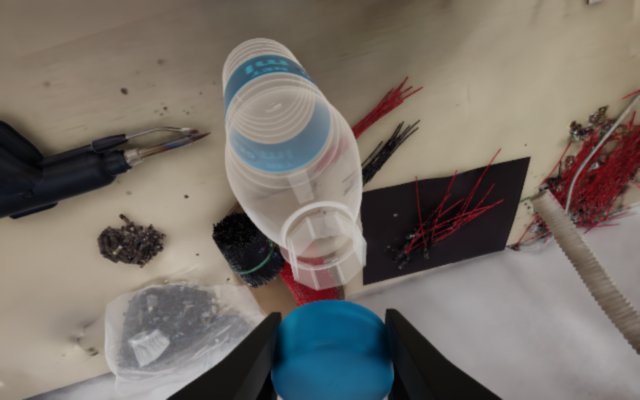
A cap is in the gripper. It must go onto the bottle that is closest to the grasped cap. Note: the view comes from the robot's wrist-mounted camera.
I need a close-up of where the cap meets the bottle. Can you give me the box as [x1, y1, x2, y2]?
[220, 160, 460, 400]
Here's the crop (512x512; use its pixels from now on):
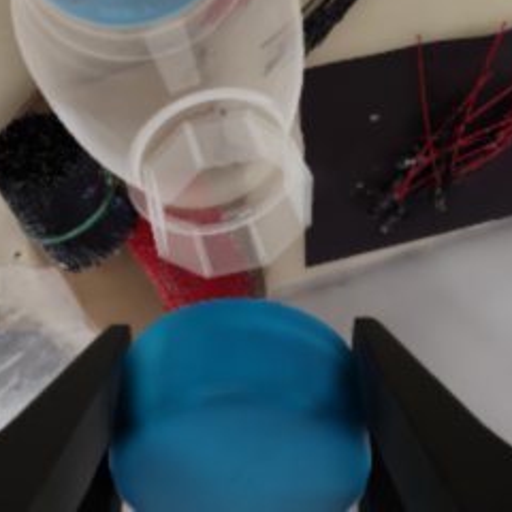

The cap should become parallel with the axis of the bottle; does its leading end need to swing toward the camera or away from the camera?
toward

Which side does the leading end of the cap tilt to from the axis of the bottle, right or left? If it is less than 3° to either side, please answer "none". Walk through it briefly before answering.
Leading end at [238, 382]
10 mm back along its center line: [239, 448]
If it were straight, that would be at [259, 450]
The difference has a component of 18.2 px left
At about 7.94 px/mm, that's 18.2 / 7.94 = 2.3 mm
Its back end leans asin(2.3 / 10) = 13° that way, so its leading end points right
Answer: right

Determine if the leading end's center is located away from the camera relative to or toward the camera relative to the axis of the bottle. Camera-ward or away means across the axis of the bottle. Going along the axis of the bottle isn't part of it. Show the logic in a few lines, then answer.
Leading end at [238, 382], bottle at [235, 217]
Gap along the axis ≈ 23.4 mm
Pushed straight on, it lands at [201, 258]
Its miss has a component of 27.0 px away from the camera
Scale that way ≈ 4.33 px/mm
Offset = 27.0 / 4.33 = 6.2 mm
Answer: away

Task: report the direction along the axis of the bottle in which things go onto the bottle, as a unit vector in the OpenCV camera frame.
[-0.23, -0.55, 0.80]

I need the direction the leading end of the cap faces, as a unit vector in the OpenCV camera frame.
[0.02, -0.50, 0.87]
